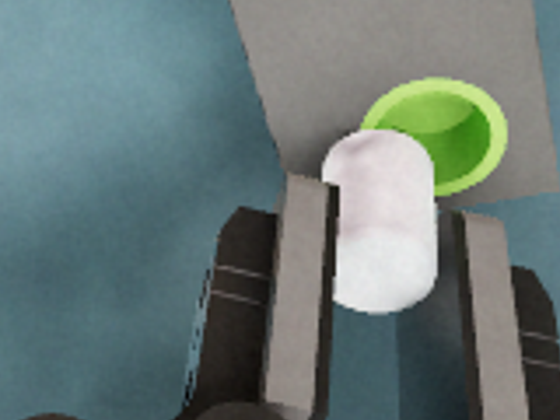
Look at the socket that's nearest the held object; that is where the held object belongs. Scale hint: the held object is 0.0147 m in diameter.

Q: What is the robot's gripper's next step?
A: Tilt the held object's tail end 2° right and 4° toward the camera, pivoting on its leading end. Move the held object 7.6 mm right and 2.4 mm toward the camera. Then guide it straight in.

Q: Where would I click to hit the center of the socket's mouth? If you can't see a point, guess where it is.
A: (432, 139)

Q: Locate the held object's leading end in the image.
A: (377, 167)

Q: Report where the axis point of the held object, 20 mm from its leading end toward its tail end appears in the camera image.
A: (376, 270)

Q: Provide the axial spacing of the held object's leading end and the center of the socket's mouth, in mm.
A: 2.0 mm

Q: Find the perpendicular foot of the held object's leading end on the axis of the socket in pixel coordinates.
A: (433, 148)

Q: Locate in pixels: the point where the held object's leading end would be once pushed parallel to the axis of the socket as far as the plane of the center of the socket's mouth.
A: (377, 158)

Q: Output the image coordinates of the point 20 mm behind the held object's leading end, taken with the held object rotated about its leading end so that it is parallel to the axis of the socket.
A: (381, 262)
